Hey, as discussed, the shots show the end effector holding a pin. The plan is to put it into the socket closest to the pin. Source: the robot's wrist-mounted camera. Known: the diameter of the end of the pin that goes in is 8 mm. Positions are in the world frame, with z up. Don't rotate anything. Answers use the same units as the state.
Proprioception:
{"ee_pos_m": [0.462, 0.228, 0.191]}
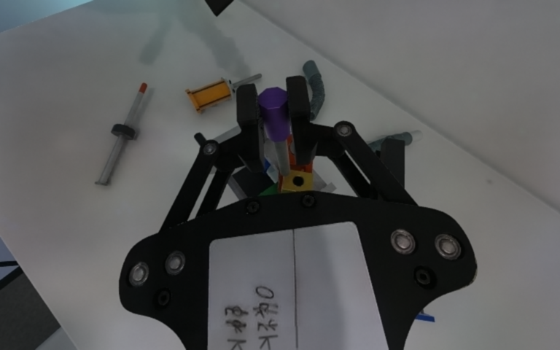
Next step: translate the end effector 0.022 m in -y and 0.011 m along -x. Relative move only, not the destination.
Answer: [-0.011, -0.022, 0.000]
